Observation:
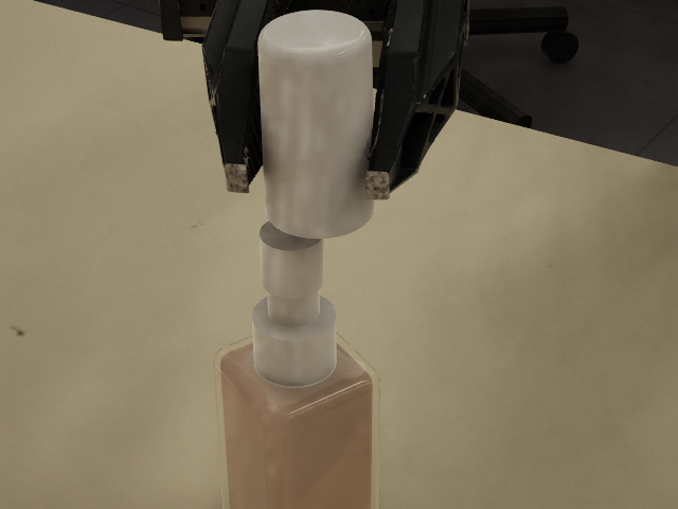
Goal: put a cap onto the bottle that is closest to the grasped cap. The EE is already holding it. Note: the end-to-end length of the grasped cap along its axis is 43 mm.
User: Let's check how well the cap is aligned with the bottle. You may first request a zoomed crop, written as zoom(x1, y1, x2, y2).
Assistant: zoom(130, 0, 440, 310)
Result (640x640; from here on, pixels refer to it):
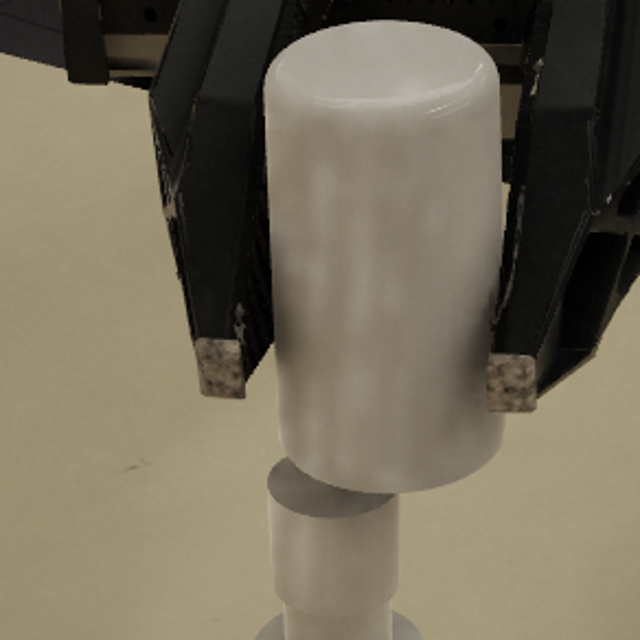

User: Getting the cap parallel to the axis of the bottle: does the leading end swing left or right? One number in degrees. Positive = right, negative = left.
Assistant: -1

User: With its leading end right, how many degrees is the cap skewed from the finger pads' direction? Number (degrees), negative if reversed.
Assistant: -1

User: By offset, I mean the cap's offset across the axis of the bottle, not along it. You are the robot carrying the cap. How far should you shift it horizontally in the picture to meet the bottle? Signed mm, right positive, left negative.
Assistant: -6.4 mm

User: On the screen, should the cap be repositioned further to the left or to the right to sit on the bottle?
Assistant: It should be repositioned further to the left.

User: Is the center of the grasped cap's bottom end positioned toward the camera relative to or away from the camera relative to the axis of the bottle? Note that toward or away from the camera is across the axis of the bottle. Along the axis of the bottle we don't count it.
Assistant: Toward

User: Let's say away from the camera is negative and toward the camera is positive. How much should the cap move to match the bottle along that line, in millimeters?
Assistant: -3.5 mm
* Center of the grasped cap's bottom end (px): x=392, y=432
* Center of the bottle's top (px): x=333, y=474
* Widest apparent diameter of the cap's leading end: 227 px
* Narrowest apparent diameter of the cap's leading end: 122 px
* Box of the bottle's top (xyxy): [267, 437, 399, 511]
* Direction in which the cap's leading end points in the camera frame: [0.02, 0.83, 0.56]
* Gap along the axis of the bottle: 7.5 mm
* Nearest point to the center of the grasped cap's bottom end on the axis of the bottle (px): x=331, y=415
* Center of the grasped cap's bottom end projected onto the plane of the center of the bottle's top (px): x=393, y=490
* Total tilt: 1°
